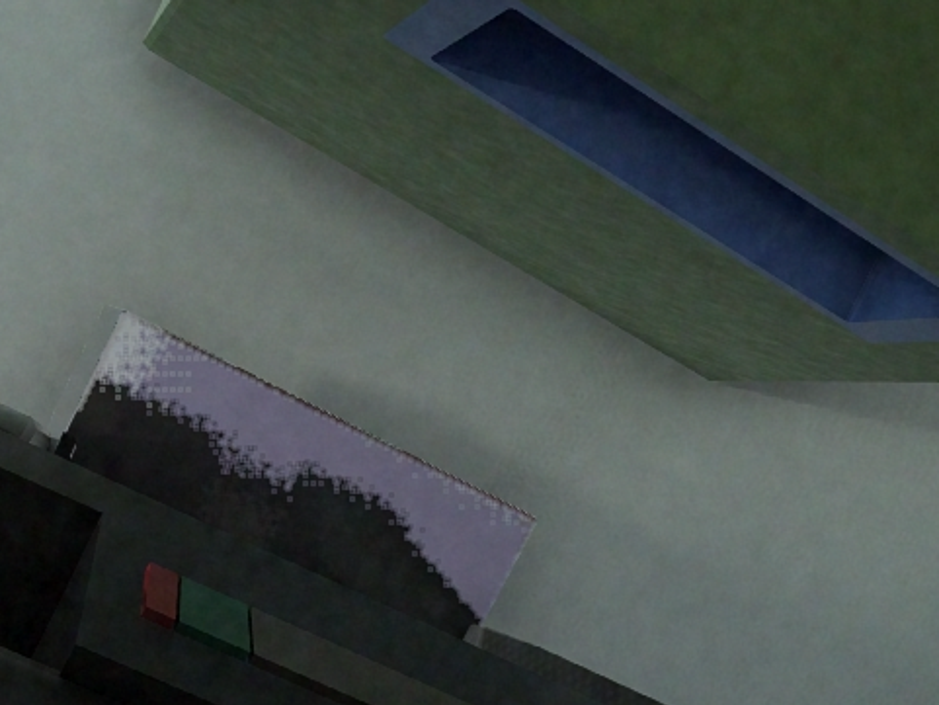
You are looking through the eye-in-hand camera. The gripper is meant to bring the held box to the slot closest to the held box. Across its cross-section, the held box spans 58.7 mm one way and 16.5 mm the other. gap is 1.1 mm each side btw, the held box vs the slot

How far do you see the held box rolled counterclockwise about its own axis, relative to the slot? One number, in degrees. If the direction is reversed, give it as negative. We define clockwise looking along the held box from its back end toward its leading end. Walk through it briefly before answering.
Across its leading end, its midline runs from (113, 305) to (511, 506)
Matched to the slot, that would run from (113, 305) to (513, 507)
So it's rolled about 1° clockwise
Answer: -1
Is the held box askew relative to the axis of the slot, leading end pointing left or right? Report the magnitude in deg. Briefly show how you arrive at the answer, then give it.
Leading end at (323, 411)
10 mm back along its center line: (287, 483)
If it were straight, that would be at (288, 483)
The difference has a component of 1.8 px left
At about 7.92 px/mm, that's 1.8 / 7.92 = 0.2 mm
Its back end leans asin(0.2 / 10) = 1° that way, so its leading end points right
Answer: right, 1 deg
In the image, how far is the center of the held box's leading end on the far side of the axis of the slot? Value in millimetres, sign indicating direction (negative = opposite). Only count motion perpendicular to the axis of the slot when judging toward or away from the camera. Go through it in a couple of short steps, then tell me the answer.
Leading end at (323, 411), slot at (701, 185)
Gap along the axis ≈ 36.2 mm
Pushed straight in, it lands at (451, 147)
Its miss has a component of 62.6 px away from the camera
Scale that way ≈ 3.35 px/mm
Offset = 62.6 / 3.35 = 18.7 mm
Answer: 18.7
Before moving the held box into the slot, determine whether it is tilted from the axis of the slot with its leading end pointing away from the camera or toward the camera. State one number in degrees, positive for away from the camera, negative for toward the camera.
-5
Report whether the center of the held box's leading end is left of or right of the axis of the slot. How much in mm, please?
left, 27.3 mm
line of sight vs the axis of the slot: 68 deg
